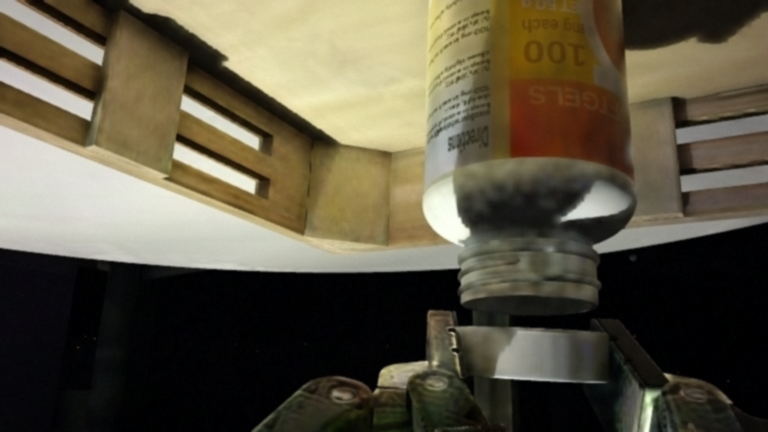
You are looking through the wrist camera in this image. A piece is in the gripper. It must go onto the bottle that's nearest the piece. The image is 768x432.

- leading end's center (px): (526, 331)
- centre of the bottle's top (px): (528, 306)
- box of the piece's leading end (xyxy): [448, 326, 608, 335]
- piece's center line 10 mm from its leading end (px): (526, 371)
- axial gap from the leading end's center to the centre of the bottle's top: 6 mm
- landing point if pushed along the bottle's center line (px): (526, 306)
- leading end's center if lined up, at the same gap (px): (528, 331)
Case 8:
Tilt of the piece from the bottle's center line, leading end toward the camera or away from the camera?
toward
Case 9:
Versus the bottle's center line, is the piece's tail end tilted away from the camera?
yes
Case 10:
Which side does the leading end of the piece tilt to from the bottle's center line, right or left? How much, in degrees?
right, 1°
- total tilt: 4°
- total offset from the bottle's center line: 1 mm
